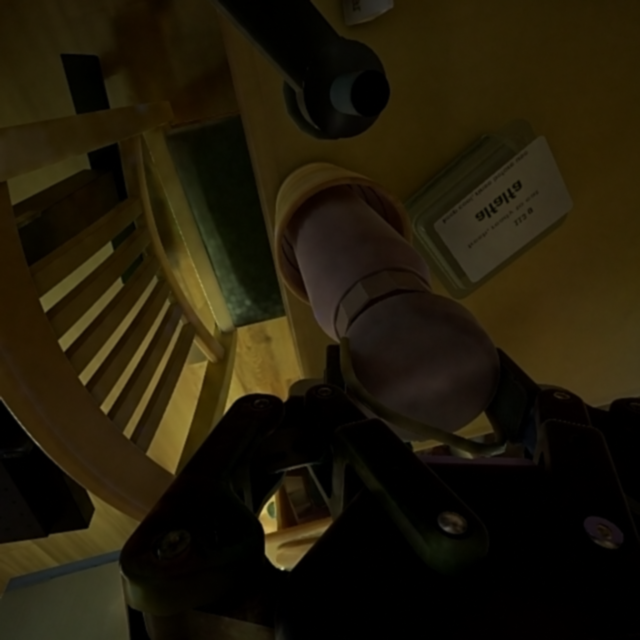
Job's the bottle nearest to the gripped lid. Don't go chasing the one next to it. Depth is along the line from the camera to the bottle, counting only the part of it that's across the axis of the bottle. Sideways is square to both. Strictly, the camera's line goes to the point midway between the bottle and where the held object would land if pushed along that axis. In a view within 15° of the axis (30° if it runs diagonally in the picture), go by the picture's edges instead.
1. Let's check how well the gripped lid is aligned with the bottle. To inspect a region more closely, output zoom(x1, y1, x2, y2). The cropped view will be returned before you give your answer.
zoom(230, 190, 560, 520)
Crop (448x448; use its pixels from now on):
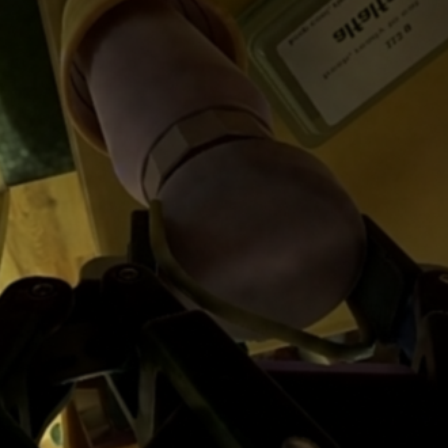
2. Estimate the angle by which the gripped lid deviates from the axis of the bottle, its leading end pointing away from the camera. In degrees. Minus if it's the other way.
9
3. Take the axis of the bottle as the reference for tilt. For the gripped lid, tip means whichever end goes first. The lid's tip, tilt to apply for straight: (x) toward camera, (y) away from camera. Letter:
x
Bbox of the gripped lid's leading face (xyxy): [149, 138, 346, 303]
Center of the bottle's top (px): (225, 196)
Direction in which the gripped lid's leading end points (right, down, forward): [0.03, -0.46, 0.89]
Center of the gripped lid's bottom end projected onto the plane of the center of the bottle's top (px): (217, 181)
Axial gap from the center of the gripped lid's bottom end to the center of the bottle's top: 0.027 m
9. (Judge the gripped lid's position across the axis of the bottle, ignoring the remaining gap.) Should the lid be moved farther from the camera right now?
Yes
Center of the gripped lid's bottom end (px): (246, 227)
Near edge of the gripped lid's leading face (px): (201, 151)
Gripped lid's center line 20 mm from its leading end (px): (259, 268)
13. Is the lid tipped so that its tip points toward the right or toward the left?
Its tip points toward the right.
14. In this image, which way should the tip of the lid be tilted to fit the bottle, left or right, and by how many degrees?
Left, 8 degrees
